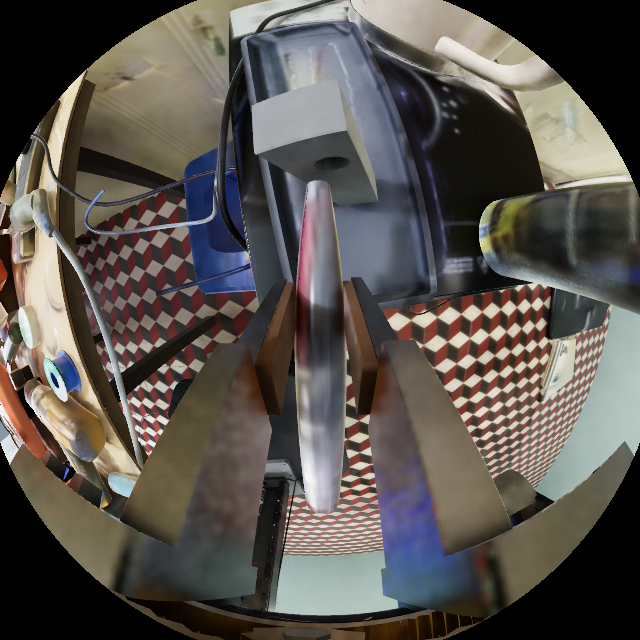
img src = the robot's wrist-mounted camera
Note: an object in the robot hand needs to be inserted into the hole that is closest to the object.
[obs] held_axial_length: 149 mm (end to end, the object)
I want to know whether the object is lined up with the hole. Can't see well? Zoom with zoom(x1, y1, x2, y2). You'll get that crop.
zoom(250, 100, 440, 290)
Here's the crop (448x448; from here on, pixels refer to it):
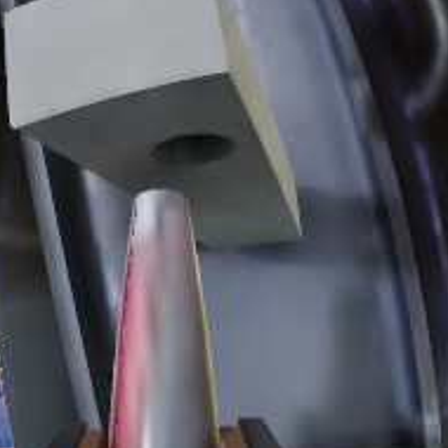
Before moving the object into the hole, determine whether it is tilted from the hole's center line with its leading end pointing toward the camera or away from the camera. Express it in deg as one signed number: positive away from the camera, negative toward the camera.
5.2
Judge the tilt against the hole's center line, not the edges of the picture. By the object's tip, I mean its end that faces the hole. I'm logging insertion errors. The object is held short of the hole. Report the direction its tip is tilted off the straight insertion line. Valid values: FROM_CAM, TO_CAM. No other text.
FROM_CAM
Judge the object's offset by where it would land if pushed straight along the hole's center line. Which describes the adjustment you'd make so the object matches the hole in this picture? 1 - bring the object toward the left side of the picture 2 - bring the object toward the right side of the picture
2
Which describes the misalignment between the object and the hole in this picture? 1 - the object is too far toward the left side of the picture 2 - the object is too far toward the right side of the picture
1
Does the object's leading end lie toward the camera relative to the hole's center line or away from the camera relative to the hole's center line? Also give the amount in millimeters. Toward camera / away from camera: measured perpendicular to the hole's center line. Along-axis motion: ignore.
away, 6.8 mm
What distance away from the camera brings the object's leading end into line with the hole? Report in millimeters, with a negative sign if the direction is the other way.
-6.8
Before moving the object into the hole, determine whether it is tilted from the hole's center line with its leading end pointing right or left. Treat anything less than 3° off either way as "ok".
right
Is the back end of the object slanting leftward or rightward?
It slants leftward.
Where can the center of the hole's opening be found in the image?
(192, 150)
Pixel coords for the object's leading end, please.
(160, 199)
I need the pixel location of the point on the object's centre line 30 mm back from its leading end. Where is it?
(163, 394)
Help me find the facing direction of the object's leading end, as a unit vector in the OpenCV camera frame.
[-0.01, -0.98, -0.19]
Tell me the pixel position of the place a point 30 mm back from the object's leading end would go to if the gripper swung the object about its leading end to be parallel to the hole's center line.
(183, 393)
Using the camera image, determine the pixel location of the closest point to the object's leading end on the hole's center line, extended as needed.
(196, 181)
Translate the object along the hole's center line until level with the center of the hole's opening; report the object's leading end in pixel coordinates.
(157, 170)
